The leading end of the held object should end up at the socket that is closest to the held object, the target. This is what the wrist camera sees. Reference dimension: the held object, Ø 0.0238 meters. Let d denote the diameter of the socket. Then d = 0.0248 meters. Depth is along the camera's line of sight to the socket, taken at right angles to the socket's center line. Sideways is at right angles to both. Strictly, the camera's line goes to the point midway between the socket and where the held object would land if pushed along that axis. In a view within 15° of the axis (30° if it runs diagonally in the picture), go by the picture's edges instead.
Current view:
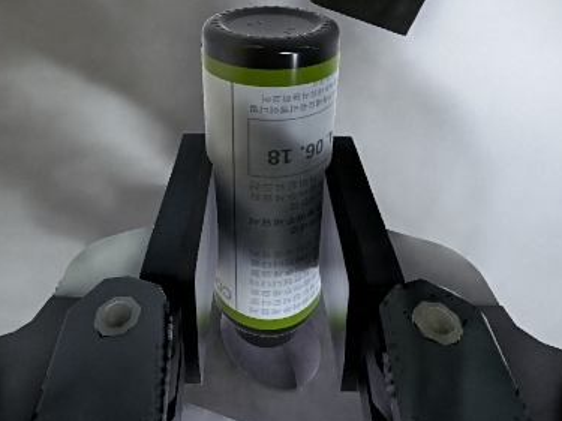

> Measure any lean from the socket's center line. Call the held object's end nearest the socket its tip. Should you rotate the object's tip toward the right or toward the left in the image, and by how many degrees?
Toward the left, 17°
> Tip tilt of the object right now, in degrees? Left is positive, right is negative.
-17°
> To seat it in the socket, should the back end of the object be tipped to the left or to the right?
right
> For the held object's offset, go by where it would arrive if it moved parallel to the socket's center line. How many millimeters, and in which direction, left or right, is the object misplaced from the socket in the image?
2.9 mm, left
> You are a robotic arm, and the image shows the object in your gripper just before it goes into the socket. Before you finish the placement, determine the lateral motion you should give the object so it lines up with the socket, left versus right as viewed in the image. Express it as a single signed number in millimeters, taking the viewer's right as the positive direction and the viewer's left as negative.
+2.9 mm
